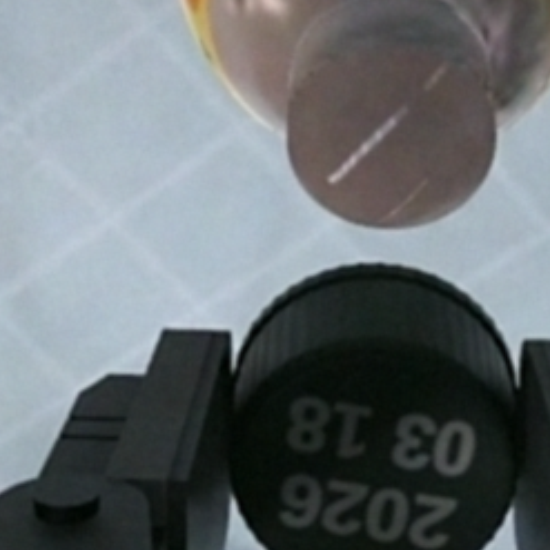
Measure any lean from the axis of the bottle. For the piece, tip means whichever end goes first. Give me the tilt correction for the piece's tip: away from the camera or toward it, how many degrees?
Toward the camera, 11°
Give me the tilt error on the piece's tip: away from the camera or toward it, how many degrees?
Away from the camera, 11°
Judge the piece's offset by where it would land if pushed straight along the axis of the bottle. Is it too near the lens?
No
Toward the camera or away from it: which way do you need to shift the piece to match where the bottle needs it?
Toward
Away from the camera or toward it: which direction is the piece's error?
Away from the camera.
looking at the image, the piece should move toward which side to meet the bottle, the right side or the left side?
the right side
